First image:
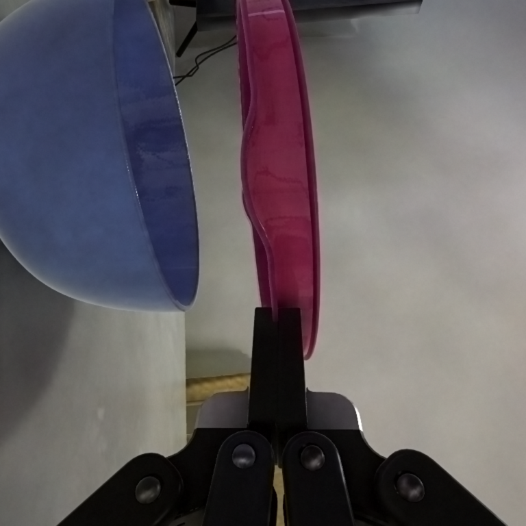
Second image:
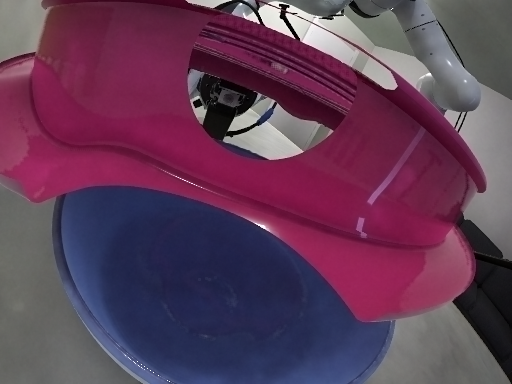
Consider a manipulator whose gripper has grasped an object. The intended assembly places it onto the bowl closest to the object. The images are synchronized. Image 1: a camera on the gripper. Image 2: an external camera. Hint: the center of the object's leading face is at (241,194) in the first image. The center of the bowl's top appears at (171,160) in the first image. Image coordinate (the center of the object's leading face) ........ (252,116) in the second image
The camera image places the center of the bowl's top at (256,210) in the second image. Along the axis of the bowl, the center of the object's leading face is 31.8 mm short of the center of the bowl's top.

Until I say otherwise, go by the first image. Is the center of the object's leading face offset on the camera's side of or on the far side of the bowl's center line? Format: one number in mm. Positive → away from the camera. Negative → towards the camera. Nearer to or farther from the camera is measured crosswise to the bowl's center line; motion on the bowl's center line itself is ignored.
-9
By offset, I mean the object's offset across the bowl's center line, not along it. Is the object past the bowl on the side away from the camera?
No
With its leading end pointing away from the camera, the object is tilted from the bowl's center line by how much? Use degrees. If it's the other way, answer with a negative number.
-0.3
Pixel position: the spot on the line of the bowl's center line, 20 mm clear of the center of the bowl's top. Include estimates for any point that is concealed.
(212,156)
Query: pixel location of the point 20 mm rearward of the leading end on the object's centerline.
(281,191)
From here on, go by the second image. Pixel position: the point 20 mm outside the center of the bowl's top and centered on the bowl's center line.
(278,170)
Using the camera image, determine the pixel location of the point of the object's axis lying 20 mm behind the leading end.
(272,72)
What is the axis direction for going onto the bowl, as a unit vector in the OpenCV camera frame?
[-0.42, 0.80, 0.43]
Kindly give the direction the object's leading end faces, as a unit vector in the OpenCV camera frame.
[-0.40, 0.81, 0.43]
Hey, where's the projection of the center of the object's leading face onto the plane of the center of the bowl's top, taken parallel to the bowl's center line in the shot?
(223,180)
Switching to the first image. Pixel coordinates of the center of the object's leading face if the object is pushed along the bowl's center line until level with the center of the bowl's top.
(175,203)
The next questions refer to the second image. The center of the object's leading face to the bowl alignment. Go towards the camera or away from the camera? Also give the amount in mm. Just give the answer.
Towards, 12 mm
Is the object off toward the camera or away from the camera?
away from the camera
